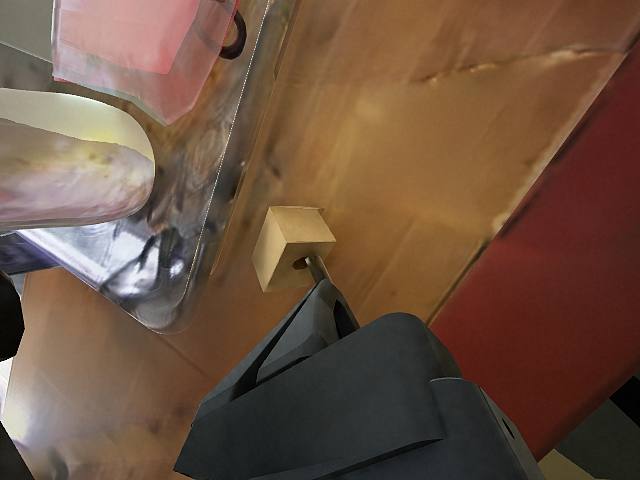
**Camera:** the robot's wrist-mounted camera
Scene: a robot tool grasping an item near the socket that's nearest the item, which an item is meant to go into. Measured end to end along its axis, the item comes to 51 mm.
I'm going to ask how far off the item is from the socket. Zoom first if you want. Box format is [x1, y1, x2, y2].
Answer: [260, 190, 360, 290]
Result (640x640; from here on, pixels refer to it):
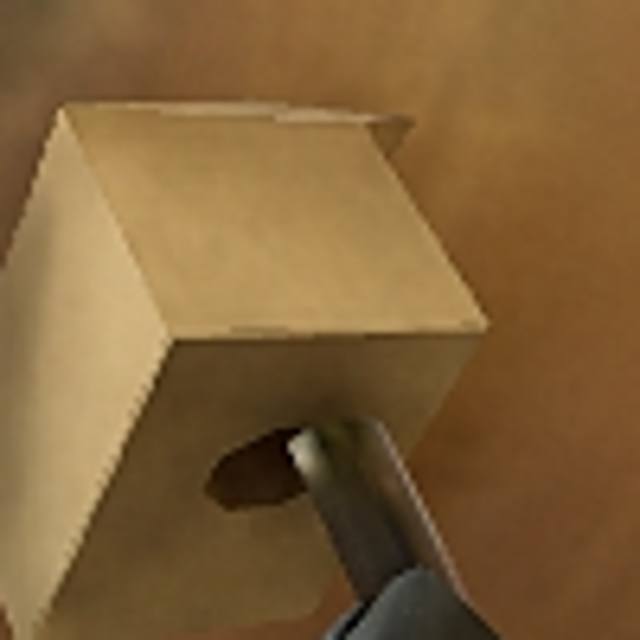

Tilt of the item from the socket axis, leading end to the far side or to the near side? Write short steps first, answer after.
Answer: If it were straight, the item would be seen about 58° from end-on
It's seen about 66° from end-on
Its rear end leans 66 - 58 = 8° to the far side, so its leading end points to the near side
So: Near side

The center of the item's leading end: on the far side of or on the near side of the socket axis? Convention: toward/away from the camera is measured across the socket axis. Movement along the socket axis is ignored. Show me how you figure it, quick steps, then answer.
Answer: Leading end at x=333, y=428, socket at x=278, y=468
Gap along the axis ≈ 1.9 mm
Pushed straight in, it lands at x=325, y=412
Its miss has a component of 28.1 px to the near side
Scale that way ≈ 5.67 px/mm
Offset = 28.1 / 5.67 = 5.0 mm
So: Near side

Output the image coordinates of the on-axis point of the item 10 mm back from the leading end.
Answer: x=376, y=520

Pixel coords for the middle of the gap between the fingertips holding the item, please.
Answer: x=435, y=635

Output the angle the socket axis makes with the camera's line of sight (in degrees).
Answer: 58

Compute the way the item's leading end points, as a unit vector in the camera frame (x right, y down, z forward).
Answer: [-0.40, -0.80, 0.45]

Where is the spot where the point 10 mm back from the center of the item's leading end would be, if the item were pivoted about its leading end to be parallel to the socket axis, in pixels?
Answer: x=377, y=512
